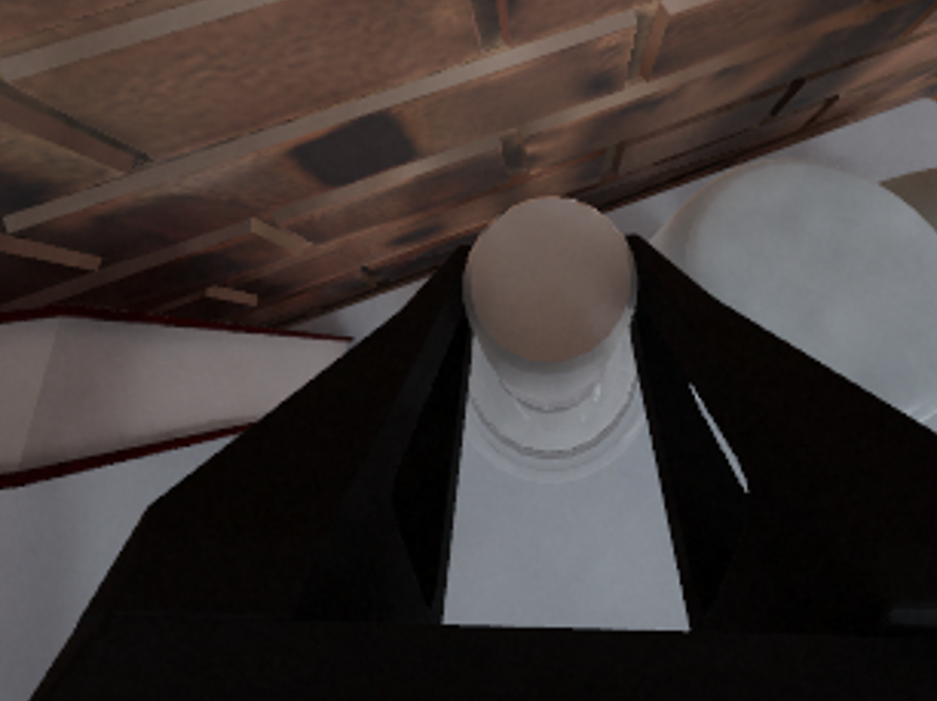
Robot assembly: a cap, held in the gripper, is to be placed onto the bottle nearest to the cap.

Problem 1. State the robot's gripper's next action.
Swing the cap's upper end 10.0° down in the image, pivoting on its bottom. Shift the cap 6 mm down in the image. Then guide it straight on.
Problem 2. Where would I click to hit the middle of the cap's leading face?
(548, 313)
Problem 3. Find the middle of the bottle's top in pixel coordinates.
(548, 340)
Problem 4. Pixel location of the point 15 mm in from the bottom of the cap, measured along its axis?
(548, 295)
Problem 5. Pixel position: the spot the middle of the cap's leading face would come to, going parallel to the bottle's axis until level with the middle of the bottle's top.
(548, 316)
